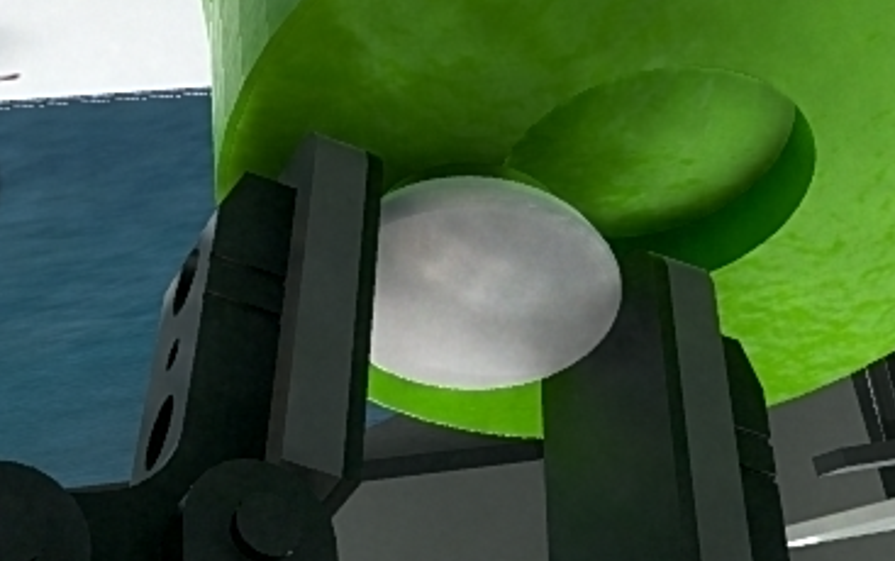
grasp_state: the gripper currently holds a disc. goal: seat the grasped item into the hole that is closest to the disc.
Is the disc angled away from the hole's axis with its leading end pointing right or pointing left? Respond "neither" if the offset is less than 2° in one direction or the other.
Right
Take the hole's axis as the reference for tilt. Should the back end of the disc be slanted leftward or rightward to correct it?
It should be slanted rightward.
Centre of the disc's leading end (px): (469, 229)
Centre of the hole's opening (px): (654, 185)
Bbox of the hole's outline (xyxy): [495, 66, 816, 289]
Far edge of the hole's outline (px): (672, 283)
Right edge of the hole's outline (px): (815, 148)
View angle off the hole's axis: 49°
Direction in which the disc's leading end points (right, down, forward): [0.07, -0.68, 0.73]
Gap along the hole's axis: 1.9 mm
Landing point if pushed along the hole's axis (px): (467, 215)
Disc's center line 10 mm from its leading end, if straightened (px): (484, 308)
